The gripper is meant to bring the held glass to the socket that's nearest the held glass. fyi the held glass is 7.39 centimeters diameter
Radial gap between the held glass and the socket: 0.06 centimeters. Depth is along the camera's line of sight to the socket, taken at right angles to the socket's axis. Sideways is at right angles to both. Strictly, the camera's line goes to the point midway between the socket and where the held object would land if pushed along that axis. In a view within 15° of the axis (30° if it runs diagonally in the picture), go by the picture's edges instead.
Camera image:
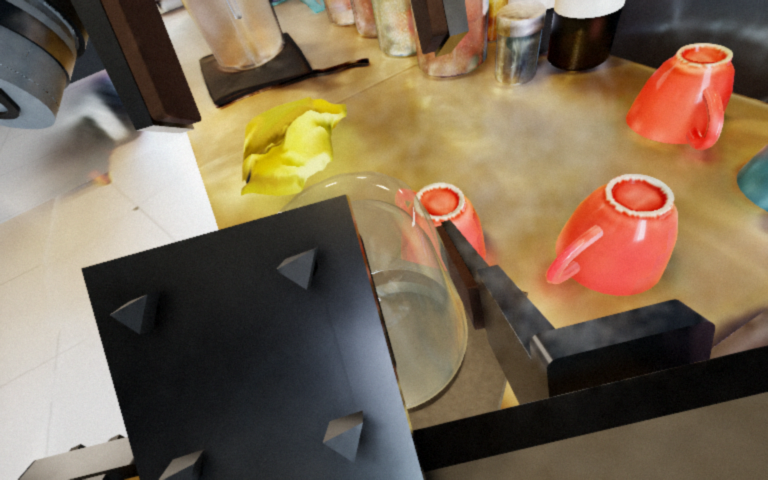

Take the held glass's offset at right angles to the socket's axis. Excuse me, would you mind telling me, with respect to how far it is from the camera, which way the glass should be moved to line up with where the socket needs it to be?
Farther from the camera

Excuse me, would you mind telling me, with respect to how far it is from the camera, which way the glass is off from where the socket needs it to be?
Too near the camera
